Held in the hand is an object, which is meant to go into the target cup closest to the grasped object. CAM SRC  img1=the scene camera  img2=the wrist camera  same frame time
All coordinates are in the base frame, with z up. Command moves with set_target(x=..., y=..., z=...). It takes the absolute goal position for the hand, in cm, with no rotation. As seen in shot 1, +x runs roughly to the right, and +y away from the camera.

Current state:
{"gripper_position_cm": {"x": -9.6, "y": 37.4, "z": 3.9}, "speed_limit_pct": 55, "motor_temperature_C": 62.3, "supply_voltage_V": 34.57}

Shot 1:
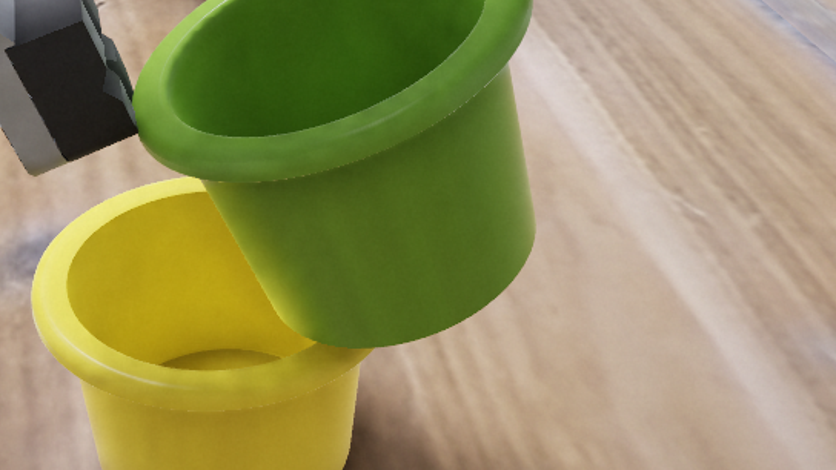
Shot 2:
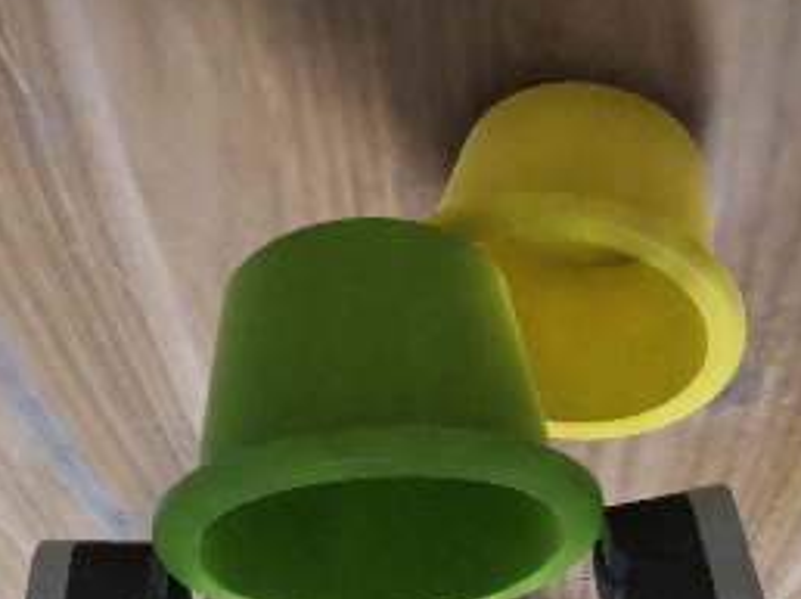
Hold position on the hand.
set_target(x=-9.6, y=37.4, z=3.9)
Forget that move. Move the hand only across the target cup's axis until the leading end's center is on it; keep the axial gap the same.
set_target(x=-12.2, y=38.2, z=3.9)
